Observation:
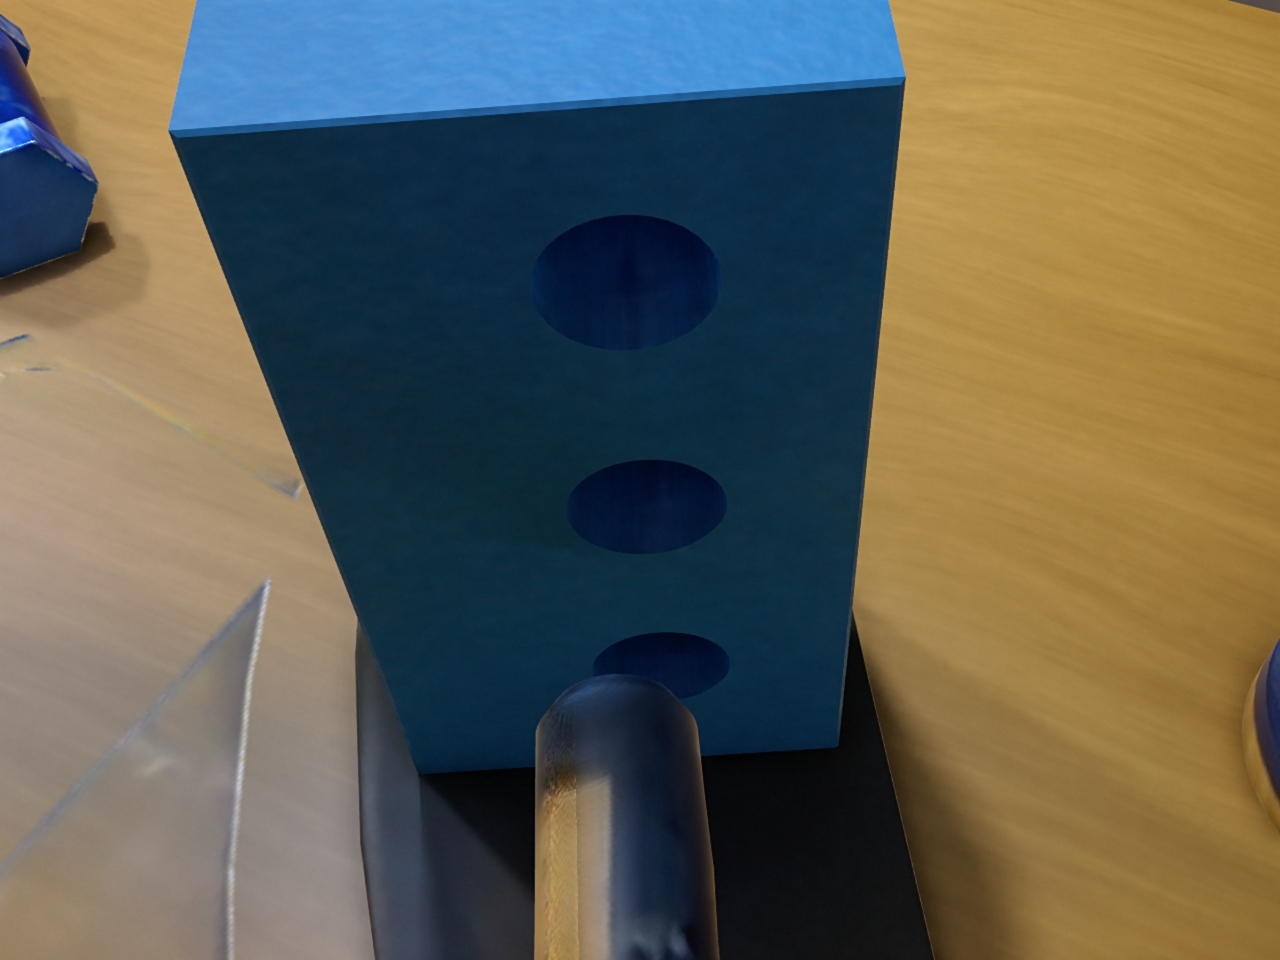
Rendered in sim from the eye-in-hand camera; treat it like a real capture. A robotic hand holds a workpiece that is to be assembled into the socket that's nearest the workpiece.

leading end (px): (615, 711)

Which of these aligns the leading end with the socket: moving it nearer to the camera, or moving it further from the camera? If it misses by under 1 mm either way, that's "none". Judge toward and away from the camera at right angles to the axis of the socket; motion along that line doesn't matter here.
nearer

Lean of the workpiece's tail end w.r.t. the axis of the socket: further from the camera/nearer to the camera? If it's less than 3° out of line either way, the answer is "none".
nearer

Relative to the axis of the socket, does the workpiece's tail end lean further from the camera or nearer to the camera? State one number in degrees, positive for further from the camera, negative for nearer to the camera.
-9.5
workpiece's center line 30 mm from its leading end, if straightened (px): (624, 938)
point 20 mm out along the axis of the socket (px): (653, 631)
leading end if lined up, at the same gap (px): (657, 698)
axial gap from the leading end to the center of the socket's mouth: 30 mm
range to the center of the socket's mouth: 21.3 cm
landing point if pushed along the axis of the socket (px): (609, 523)
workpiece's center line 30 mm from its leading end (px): (624, 919)
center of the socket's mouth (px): (646, 508)

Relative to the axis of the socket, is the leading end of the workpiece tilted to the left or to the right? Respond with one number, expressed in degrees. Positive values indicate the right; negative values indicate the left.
-0.3
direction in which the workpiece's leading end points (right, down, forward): [-0.04, -0.69, 0.73]
